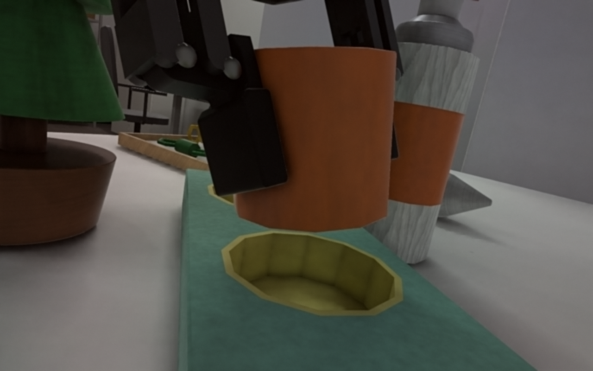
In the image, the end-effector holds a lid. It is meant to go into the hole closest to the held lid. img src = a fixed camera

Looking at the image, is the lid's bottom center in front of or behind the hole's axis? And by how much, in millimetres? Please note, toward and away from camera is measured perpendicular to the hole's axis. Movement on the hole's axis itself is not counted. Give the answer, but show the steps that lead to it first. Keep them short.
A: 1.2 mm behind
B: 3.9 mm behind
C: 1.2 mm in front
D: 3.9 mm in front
Bottom at (310, 205), hole at (312, 264)
Gap along the axis ≈ 15.7 mm
Pushed straight in, it lands at (301, 256)
Its miss has a component of 5.4 px away from the viewer
Scale that way ≈ 1.39 px/mm
Offset = 5.4 / 1.39 = 3.9 mm
Final answer: B

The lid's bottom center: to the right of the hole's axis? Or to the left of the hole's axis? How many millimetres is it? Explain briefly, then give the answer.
Bottom at (310, 205), hole at (312, 264)
Gap along the axis ≈ 15.7 mm
Pushed straight in, it lands at (301, 256)
Its miss has a component of 12.8 px to the left
Scale that way ≈ 3.51 px/mm
Offset = 12.8 / 3.51 = 3.6 mm
Final answer: 3.6 mm left

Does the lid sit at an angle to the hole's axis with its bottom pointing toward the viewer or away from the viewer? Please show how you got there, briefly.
If it were straight, the lid would be seen about 75° from end-on
It's seen about 73° from end-on
Its tail end leans 75 - 73 = 2° toward the viewer, so its bottom points away from the viewer
Final answer: Away

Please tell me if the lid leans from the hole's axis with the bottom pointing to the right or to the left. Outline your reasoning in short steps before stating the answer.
Bottom at (310, 205)
30 mm back along its center line: (311, 95)
If it were straight, that would be at (331, 97)
The difference has a component of 19.8 px to the left
At about 3.78 px/mm, that's 19.8 / 3.78 = 5.2 mm
Its tail end leans asin(5.2 / 30) = 10° that way, so its bottom points to the right
Final answer: Right

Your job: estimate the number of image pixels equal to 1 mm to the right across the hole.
3.6
